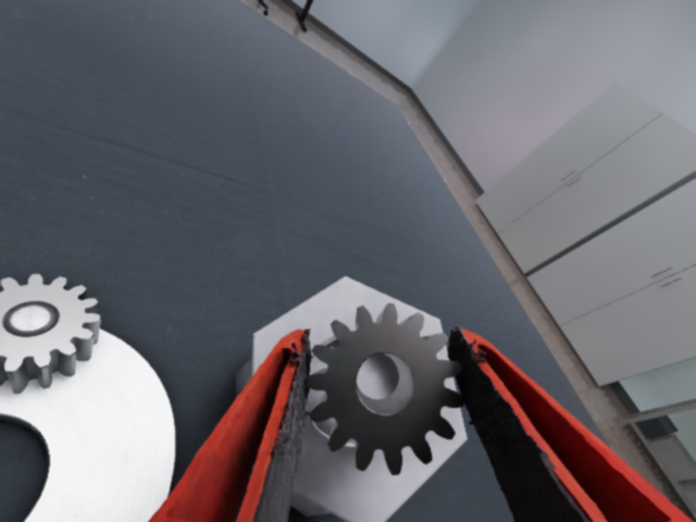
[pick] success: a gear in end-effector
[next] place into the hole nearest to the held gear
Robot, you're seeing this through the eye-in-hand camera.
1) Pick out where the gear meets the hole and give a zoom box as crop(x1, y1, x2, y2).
crop(270, 250, 500, 480)
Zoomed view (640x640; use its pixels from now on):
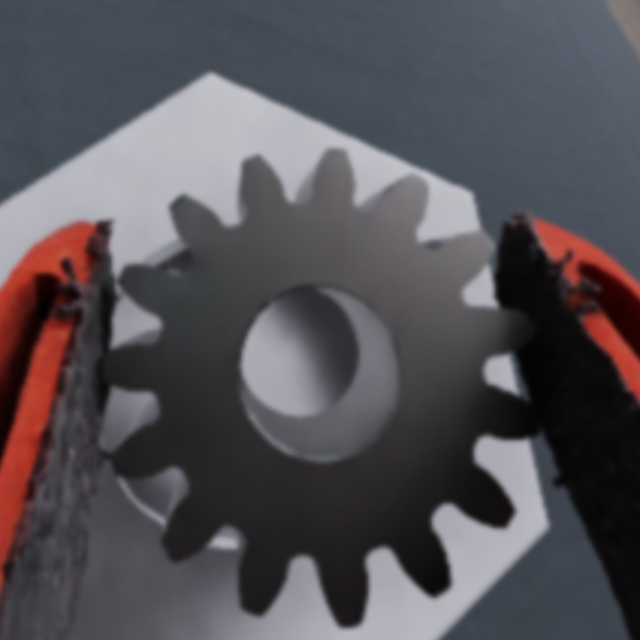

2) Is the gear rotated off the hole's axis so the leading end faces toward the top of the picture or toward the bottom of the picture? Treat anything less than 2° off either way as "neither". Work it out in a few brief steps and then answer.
Leading end at (298, 349)
20 mm back along its center line: (314, 365)
If it were straight, that would be at (333, 332)
The difference has a component of 32.3 px toward the bottom of the picture
At about 10.5 px/mm, that's 32.3 / 10.5 = 3.1 mm
Its tail end leans asin(3.1 / 20) = 9° that way, so its leading end points toward the top of the picture
Final answer: up

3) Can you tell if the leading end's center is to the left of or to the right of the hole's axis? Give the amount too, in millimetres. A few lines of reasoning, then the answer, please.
Leading end at (298, 349), hole at (241, 375)
Gap along the axis ≈ 25.1 mm
Pushed straight in, it lands at (267, 363)
Its miss has a component of 26.5 px right
Scale that way ≈ 6.59 px/mm
Offset = 26.5 / 6.59 = 4.0 mm
Final answer: right, 4.0 mm

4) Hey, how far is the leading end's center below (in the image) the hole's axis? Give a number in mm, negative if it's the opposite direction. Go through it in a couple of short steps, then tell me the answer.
Leading end at (298, 349), hole at (241, 375)
Gap along the axis ≈ 25.1 mm
Pushed straight in, it lands at (267, 363)
Its miss has a component of 11.4 px toward the top of the picture
Scale that way ≈ 7.18 px/mm
Offset = 11.4 / 7.18 = 1.6 mm
Final answer: -1.6

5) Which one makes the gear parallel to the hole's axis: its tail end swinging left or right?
right

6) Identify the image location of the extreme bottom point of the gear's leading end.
(303, 544)

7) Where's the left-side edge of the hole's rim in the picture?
(89, 374)

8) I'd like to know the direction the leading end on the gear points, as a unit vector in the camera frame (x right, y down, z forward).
[0.01, 0.28, 0.96]

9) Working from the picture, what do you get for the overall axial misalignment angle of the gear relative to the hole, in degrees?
11°
